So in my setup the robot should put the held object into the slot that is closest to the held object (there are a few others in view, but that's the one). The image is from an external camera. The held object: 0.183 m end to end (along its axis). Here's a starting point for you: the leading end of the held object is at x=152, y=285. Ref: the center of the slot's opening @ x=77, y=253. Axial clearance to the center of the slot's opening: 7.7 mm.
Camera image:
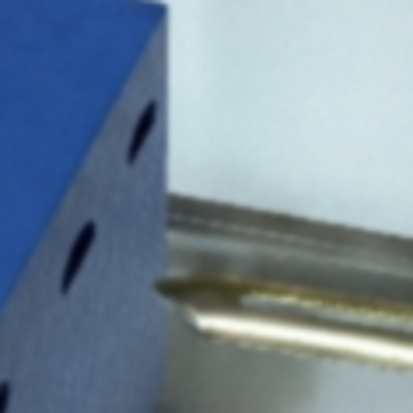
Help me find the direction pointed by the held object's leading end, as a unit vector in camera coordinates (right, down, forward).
[-0.98, -0.20, 0.03]
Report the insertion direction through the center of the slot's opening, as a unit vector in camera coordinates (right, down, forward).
[-0.98, -0.20, 0.02]
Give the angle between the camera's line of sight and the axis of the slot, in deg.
75°
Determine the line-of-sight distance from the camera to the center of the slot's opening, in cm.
19.6 cm
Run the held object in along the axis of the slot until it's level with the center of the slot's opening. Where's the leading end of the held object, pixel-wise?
x=80, y=270
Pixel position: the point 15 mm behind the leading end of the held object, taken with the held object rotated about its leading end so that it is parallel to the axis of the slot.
x=294, y=314
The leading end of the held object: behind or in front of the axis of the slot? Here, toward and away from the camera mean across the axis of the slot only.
behind
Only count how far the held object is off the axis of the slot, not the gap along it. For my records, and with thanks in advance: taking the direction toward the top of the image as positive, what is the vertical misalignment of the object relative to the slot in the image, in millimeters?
-1.6 mm
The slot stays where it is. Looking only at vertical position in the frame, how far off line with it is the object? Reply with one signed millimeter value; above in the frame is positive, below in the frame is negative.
-1.6 mm
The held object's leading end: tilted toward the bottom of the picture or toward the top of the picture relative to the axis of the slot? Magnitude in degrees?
0°
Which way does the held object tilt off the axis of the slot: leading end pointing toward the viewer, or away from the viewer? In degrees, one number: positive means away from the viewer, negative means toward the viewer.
0
